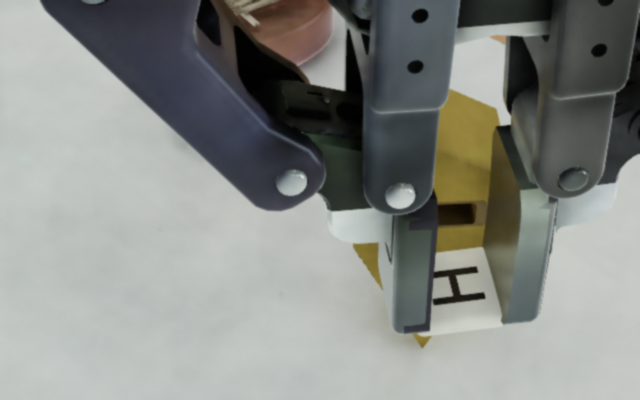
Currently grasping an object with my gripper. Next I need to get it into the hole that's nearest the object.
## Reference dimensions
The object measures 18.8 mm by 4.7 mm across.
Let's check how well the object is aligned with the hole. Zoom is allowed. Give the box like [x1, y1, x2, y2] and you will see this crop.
[350, 100, 560, 310]
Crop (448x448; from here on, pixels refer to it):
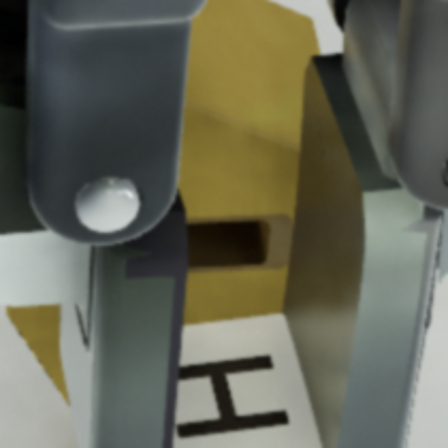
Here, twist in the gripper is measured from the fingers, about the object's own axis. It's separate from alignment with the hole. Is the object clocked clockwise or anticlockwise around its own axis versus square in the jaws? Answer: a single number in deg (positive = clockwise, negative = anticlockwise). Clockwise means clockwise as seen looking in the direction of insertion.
-2
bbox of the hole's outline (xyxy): [76, 219, 271, 272]
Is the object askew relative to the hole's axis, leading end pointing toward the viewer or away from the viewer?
toward
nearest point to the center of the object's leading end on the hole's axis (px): [189, 356]
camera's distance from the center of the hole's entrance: 23.6 cm
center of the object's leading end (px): [201, 333]
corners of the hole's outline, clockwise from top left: [77, 228], [271, 219], [266, 264], [76, 272]
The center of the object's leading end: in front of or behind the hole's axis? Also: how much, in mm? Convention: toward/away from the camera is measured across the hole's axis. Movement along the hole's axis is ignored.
3.3 mm in front
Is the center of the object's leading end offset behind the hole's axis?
no
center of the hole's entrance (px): [172, 246]
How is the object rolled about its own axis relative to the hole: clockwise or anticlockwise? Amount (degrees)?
2° anticlockwise
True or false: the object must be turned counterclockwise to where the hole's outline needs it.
False
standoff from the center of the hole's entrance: 16.1 mm
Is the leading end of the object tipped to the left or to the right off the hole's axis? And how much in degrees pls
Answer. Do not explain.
4° left
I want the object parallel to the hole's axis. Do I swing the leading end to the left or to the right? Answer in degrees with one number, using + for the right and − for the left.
4
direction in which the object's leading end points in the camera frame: [-0.11, -0.73, 0.67]
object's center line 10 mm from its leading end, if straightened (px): [213, 408]
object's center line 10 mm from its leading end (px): [221, 411]
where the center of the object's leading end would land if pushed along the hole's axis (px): [183, 223]
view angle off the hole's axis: 46°
